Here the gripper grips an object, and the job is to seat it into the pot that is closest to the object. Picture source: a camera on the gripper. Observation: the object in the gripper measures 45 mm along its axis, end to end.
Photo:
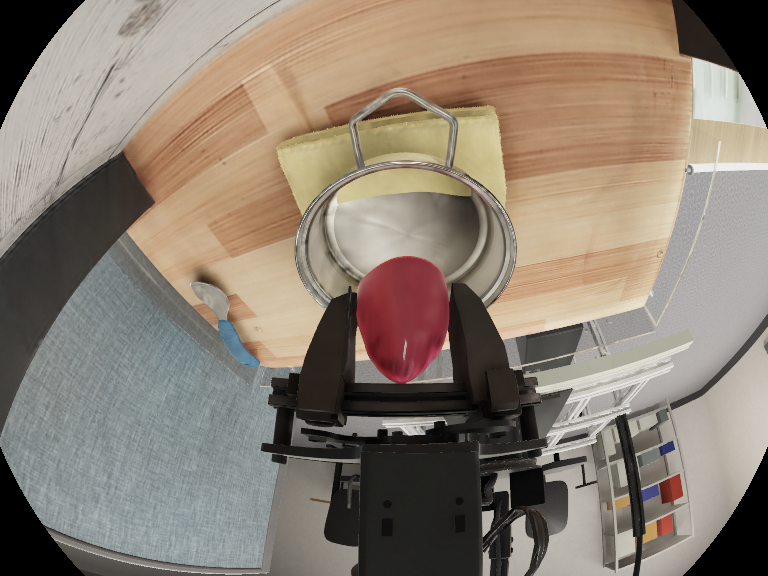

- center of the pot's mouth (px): [404, 270]
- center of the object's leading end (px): [403, 288]
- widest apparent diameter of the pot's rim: 215 px
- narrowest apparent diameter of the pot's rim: 169 px
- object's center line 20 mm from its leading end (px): [404, 327]
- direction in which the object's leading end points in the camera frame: [0.01, -0.80, 0.60]
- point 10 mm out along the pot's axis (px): [403, 286]
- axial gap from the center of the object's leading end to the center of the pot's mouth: 3.9 mm
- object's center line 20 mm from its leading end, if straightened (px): [401, 324]
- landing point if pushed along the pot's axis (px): [403, 282]

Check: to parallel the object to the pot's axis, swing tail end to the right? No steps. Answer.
no

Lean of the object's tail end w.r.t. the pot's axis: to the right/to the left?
right

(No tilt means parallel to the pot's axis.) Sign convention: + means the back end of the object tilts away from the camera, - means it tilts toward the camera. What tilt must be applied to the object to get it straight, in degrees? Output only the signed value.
-7

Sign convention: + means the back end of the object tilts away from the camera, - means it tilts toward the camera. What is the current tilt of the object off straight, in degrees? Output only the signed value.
+7

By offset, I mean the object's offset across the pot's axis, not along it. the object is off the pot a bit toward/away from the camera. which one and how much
away, 7.5 mm

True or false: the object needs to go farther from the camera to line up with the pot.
False
